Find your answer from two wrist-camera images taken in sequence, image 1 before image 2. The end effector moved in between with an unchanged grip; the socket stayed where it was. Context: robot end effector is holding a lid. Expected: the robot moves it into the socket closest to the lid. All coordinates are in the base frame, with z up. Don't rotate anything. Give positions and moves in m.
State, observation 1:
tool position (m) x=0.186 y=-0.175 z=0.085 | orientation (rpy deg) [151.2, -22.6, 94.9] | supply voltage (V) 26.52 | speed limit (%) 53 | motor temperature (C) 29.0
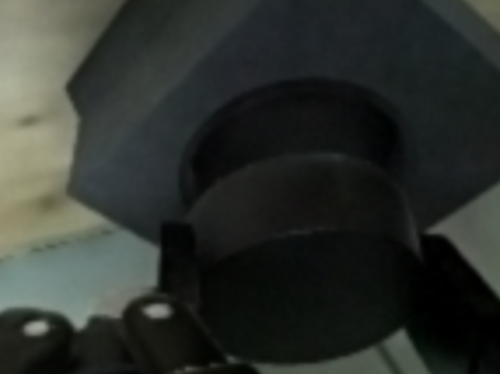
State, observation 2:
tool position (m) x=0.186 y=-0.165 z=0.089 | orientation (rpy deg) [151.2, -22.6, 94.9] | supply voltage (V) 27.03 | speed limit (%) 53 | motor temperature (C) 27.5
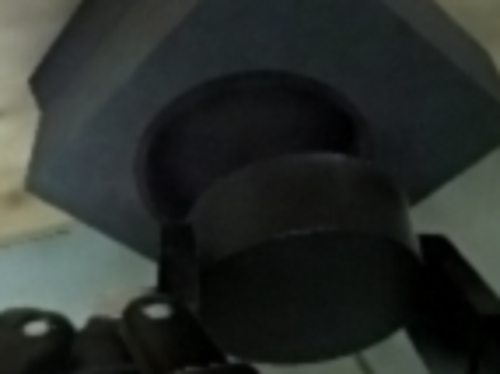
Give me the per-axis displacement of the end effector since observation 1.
x=0.000 y=0.010 z=0.004
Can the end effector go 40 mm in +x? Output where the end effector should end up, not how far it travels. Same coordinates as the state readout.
x=0.226 y=-0.165 z=0.089
